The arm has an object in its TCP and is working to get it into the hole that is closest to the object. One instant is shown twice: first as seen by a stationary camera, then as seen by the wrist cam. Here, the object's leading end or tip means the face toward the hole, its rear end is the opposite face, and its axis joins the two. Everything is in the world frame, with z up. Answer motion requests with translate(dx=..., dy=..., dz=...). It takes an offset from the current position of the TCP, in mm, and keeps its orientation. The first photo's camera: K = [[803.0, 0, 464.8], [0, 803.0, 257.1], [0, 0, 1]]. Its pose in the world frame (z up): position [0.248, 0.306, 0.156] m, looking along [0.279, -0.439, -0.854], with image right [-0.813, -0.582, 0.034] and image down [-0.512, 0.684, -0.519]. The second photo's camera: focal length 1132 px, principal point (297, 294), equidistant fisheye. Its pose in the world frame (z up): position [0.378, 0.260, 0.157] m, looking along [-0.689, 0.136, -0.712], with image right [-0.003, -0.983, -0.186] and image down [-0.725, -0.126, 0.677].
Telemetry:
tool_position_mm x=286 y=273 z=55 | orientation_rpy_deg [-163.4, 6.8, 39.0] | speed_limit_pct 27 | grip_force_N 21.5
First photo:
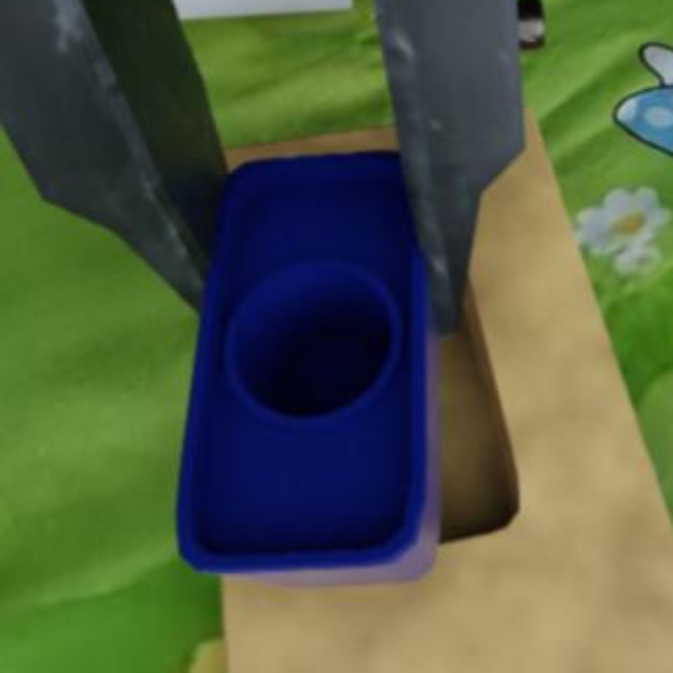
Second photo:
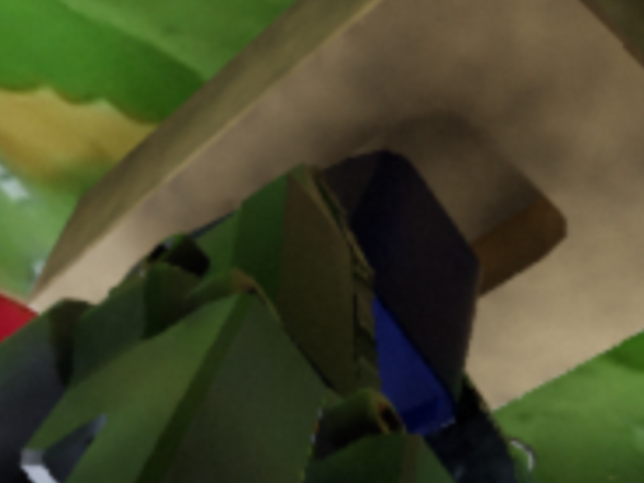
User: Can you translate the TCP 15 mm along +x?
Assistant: translate(dx=15, dy=0, dz=0)
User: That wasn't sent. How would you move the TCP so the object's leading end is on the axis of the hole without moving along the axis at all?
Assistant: translate(dx=-1, dy=-8, dz=0)
